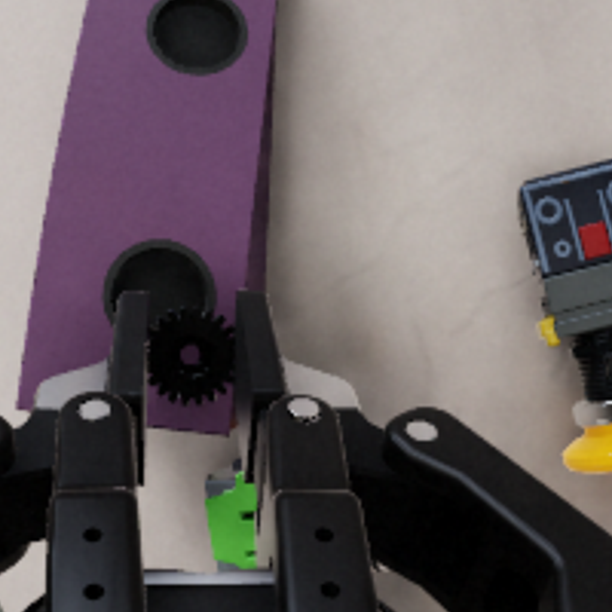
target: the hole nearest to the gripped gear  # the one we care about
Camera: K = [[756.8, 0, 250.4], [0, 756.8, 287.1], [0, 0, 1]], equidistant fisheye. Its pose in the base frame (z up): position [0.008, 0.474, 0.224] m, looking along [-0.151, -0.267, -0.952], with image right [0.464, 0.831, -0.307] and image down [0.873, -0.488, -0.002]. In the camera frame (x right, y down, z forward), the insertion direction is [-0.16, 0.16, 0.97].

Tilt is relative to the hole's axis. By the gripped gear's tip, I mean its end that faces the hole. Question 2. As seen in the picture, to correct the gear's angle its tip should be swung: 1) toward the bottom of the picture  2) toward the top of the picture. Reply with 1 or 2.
1

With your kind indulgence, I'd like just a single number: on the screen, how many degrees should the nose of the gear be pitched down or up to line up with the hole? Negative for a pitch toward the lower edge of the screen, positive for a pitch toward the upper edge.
-6.7°

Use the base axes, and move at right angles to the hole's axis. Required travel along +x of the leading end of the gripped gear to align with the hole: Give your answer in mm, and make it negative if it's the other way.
-17

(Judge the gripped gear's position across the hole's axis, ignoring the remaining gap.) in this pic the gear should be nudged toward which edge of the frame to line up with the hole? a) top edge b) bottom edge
a

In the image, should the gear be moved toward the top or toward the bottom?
Top

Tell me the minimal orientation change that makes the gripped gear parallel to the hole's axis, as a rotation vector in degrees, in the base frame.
[-5, -4, 3]

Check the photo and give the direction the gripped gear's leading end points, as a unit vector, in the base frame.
[-0.16, -0.38, -0.91]

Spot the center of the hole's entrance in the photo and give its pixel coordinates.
(159, 295)

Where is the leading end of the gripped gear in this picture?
(189, 353)

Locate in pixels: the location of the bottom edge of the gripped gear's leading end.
(188, 401)

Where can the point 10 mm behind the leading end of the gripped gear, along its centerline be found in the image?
(191, 355)

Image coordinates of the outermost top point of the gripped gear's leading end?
(190, 305)

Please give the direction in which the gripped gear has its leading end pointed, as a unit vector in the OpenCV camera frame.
[-0.12, 0.05, 0.99]

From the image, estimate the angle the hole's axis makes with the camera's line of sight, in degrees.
9.2 degrees

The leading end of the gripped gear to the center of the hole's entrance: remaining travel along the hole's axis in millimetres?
Hard to tell from nearly end-on: roughly 5 to 25 mm. A side view would help.

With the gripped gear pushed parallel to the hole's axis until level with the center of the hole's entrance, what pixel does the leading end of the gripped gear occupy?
(183, 359)

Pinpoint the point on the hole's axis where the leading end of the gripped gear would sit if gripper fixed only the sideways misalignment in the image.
(163, 283)
